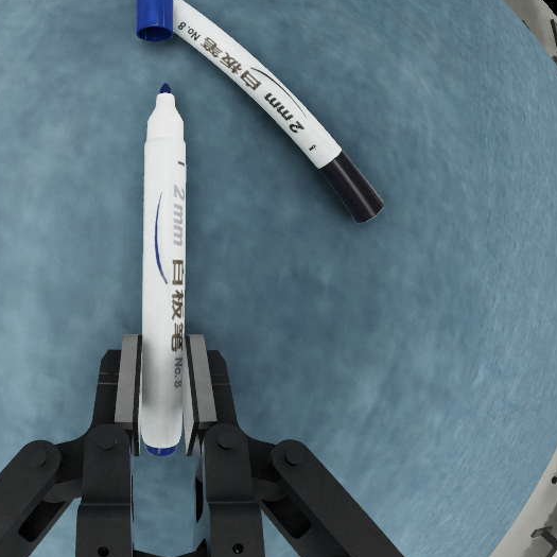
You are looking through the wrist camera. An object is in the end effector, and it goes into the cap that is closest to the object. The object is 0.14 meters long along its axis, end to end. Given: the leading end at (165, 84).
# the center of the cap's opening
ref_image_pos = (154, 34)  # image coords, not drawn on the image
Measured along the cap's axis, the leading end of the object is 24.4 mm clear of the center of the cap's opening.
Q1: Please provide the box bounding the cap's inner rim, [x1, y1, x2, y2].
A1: [138, 26, 171, 41]
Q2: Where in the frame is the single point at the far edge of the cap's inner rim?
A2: (154, 41)
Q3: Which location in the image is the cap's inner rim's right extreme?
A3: (171, 34)
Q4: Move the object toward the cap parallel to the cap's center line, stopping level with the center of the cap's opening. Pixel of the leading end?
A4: (165, 31)
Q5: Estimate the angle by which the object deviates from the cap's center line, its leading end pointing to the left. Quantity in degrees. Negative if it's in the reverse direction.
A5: -0.3
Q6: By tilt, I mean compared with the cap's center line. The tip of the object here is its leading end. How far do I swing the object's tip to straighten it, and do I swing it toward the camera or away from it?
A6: 10.0°, toward the camera
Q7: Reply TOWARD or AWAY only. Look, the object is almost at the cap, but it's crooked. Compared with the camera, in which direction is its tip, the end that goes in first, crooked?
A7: AWAY
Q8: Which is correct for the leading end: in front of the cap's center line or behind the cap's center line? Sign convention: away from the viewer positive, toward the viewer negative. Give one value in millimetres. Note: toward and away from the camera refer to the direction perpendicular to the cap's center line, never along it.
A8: -2.3
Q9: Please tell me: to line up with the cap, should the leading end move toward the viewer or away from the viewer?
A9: away
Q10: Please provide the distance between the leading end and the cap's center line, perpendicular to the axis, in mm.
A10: 4.8 mm
